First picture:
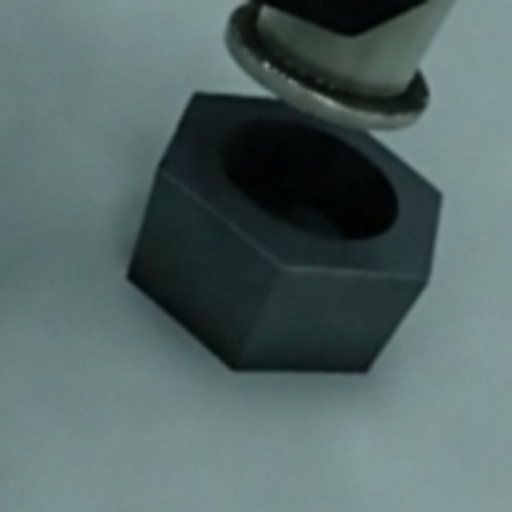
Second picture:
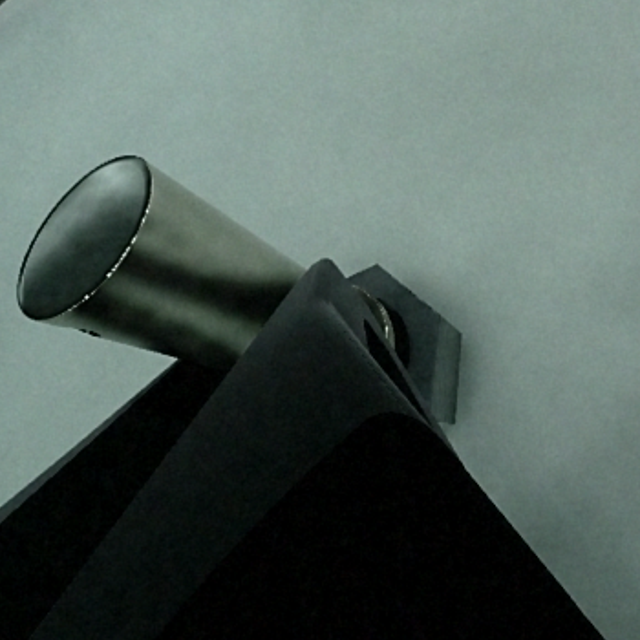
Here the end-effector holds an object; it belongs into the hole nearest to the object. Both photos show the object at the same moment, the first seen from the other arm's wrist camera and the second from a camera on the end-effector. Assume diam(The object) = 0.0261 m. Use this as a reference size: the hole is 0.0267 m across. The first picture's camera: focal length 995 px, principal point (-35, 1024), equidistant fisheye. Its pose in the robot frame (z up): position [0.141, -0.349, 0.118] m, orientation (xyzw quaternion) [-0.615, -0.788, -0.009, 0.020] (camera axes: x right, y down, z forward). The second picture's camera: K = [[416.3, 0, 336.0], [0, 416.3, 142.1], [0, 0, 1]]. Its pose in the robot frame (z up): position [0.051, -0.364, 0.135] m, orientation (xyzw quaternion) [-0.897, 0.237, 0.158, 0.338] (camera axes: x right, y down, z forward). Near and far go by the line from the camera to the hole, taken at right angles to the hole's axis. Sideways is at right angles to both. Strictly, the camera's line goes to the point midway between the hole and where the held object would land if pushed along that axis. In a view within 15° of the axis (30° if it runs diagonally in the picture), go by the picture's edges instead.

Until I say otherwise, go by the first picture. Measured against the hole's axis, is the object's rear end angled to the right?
Yes

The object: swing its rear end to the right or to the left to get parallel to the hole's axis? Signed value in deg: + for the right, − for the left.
-2

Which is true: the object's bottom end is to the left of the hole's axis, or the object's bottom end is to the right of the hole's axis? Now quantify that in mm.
4.0 mm left

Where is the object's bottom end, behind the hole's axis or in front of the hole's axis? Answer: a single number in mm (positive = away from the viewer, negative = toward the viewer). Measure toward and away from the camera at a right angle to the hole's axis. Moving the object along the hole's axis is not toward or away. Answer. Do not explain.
-3.0
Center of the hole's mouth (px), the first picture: (310, 175)
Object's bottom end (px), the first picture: (324, 69)
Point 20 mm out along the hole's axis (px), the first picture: (357, 76)
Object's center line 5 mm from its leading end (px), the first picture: (337, 41)
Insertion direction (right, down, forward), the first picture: [-0.04, 0.01, 1.00]
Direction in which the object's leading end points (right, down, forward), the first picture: [-0.07, 0.00, 1.00]
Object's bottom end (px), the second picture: (339, 347)
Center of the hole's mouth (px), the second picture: (360, 348)
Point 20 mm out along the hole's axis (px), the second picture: (325, 333)
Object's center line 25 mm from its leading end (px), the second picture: (276, 317)
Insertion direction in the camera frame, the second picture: [0.44, 0.53, 0.72]
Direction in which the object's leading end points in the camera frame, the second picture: [0.45, 0.55, 0.70]
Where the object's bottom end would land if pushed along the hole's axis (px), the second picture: (374, 361)
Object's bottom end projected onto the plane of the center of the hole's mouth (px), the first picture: (279, 174)

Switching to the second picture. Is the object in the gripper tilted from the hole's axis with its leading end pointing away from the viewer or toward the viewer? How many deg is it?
1 degree toward
